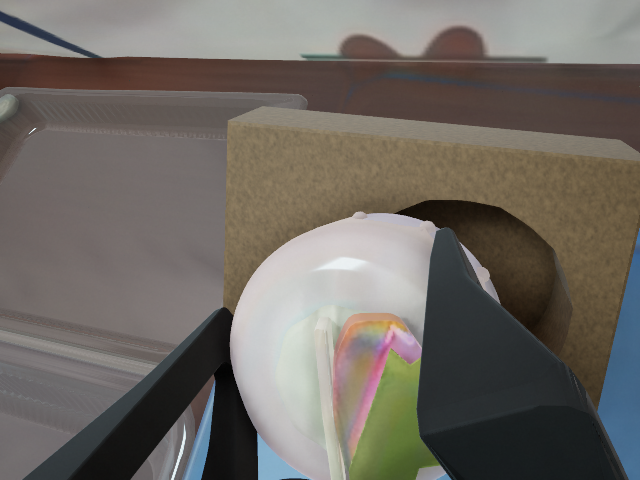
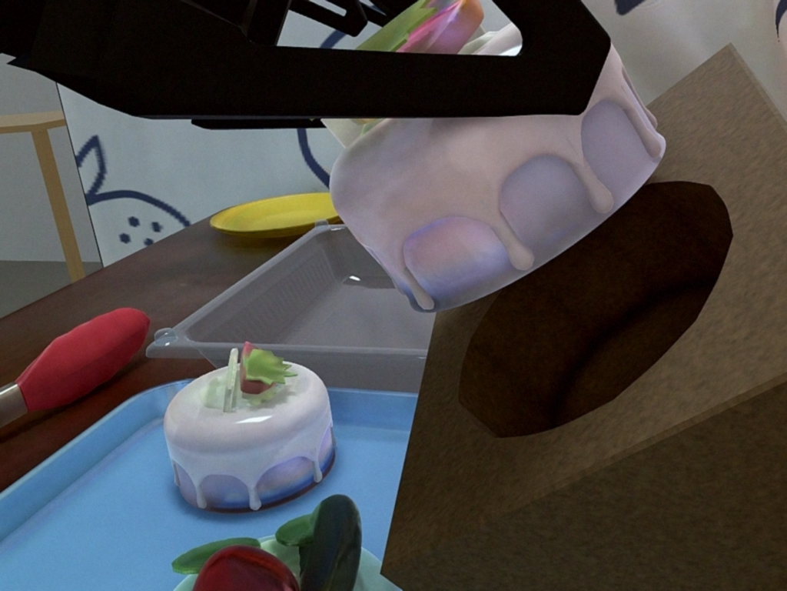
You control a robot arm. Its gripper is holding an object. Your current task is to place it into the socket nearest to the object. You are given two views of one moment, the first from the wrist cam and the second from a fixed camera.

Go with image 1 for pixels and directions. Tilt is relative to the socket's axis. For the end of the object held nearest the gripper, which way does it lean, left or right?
left
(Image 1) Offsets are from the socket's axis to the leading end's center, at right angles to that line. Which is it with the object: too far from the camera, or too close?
Too far from the camera, 2.0 mm.
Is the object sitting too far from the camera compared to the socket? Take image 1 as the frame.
Yes
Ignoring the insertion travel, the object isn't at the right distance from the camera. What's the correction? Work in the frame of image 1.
Bring it closer to the camera.
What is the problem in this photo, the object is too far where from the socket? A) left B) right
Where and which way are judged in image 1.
A
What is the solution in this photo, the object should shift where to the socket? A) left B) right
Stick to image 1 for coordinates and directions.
B
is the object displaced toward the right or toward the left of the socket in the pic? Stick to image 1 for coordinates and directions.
toward the left
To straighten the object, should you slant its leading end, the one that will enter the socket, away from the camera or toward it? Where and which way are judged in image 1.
toward
